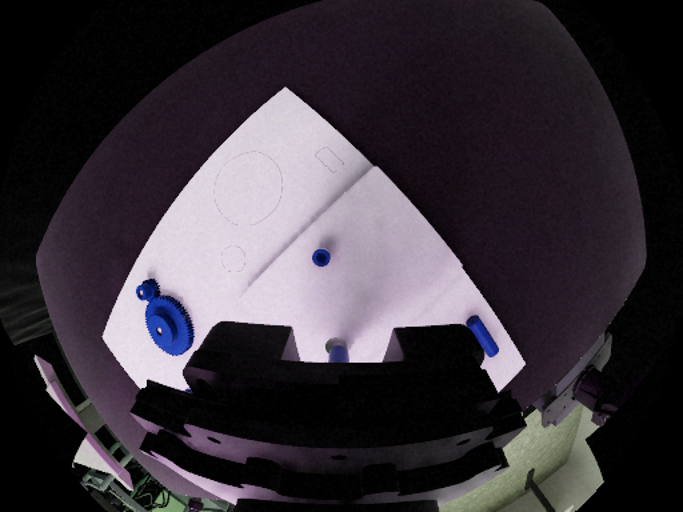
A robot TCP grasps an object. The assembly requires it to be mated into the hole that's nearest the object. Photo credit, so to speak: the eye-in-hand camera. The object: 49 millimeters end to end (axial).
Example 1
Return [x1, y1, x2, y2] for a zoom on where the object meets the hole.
[270, 270, 410, 410]
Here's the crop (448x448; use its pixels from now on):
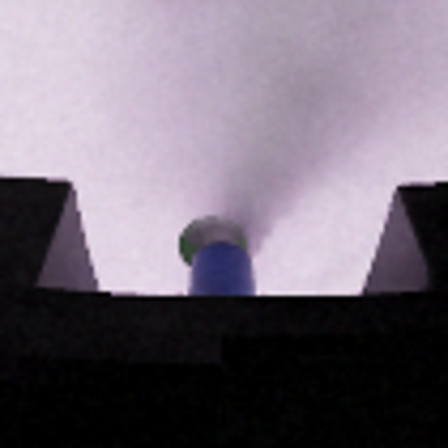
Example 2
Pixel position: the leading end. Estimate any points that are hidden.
[222, 268]
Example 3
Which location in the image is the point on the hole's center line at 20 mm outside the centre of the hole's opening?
[211, 285]
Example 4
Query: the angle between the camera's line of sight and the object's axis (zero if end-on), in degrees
29
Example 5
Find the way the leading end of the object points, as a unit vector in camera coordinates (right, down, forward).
[-0.01, -0.10, 1.00]
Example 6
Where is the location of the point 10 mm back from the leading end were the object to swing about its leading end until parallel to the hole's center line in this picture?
[221, 289]
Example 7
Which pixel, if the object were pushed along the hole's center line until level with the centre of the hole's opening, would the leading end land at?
[222, 257]
